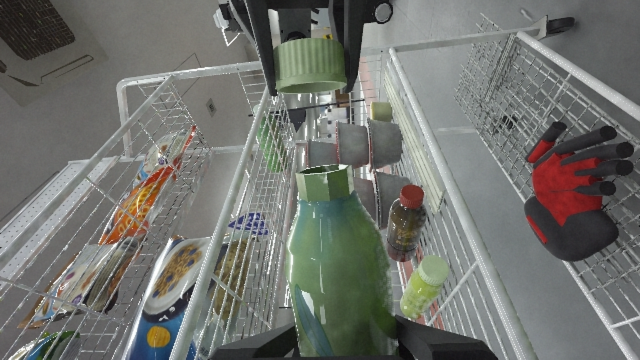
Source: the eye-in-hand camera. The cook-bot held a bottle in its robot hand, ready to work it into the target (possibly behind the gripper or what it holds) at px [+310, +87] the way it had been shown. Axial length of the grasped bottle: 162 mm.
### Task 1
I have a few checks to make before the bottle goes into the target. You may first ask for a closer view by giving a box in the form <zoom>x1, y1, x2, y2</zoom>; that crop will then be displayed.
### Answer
<zoom>150, 10, 500, 360</zoom>
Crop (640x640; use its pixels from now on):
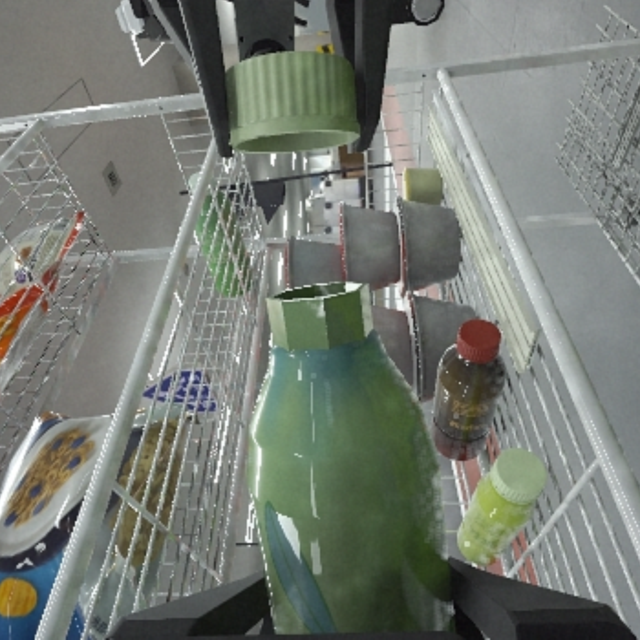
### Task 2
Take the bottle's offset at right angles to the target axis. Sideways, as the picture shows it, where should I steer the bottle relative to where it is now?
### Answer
Further left
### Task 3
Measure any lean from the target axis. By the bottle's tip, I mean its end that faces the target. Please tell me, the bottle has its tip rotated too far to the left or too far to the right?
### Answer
Too far to the left.
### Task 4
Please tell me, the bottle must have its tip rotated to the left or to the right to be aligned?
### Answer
To the right.
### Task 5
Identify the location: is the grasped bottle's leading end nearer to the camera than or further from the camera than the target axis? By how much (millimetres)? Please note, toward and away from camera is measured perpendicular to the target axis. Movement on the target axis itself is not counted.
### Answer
Unclear from this view: somewhere between 7 mm nearer and 5 mm further. A closer look or another angle would help.
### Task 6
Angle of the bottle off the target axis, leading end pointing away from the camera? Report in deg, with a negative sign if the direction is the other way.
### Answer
1.0
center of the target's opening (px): [293, 142]
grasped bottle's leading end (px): [317, 290]
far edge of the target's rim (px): [295, 150]
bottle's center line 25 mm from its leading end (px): [330, 380]
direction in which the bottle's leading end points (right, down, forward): [-0.14, -0.97, -0.18]
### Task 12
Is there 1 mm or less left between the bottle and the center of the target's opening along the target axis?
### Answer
no
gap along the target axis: 37 mm
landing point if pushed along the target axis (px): [303, 141]
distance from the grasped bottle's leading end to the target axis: 2 mm
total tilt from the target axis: 3.0 deg
